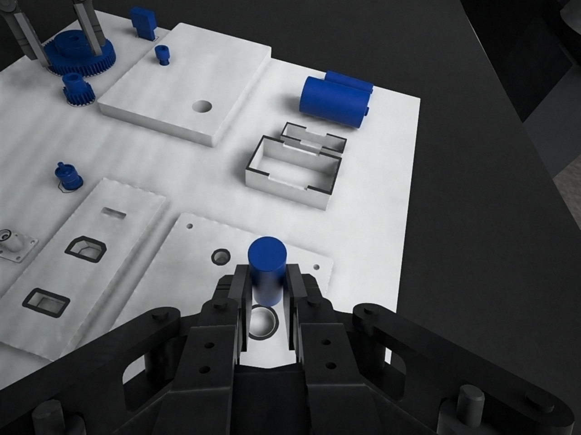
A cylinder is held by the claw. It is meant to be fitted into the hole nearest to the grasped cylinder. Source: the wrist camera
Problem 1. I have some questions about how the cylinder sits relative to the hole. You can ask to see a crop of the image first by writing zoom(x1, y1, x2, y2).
zoom(190, 210, 340, 360)
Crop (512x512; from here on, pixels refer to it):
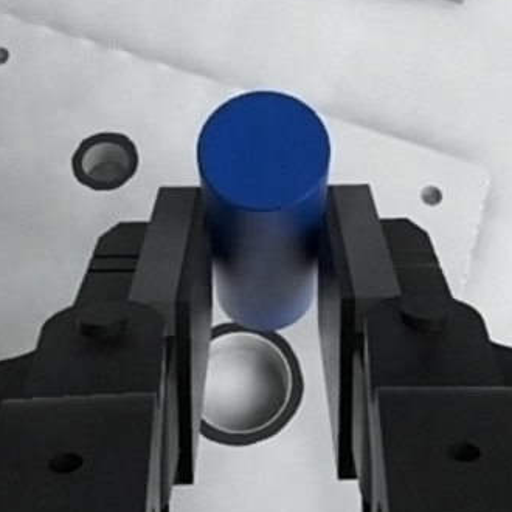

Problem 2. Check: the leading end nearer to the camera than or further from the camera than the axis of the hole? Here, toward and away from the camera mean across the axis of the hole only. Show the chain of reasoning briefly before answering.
Leading end at (265, 281), hole at (239, 381)
Gap along the axis ≈ 27.0 mm
Pushed straight in, it lands at (257, 339)
Its miss has a component of 43.4 px further from the camera
Scale that way ≈ 5.7 px/mm
Offset = 43.4 / 5.7 = 7.6 mm
Final answer: Further

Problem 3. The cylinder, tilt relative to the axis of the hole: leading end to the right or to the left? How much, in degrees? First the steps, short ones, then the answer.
Leading end at (265, 281)
30 mm back along its center line: (264, 209)
If it were straight, that would be at (277, 198)
The difference has a component of 11.4 px to the left
At about 7.46 px/mm, that's 11.4 / 7.46 = 1.5 mm
Its top leans asin(1.5 / 30) = 3° that way, so its leading end points to the right
Final answer: Right, 3°

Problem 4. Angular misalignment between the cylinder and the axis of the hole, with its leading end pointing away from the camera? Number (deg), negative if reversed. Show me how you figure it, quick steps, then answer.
Leading end at (265, 281)
30 mm back along its center line: (264, 209)
If it were straight, that would be at (277, 198)
The difference has a component of 12.1 px nearer to the camera
At about 6.79 px/mm, that's 12.1 / 6.79 = 1.8 mm
Its top leans asin(1.8 / 30) = 3° that way, so its leading end points further from the camera
Final answer: 3
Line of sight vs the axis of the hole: 17°
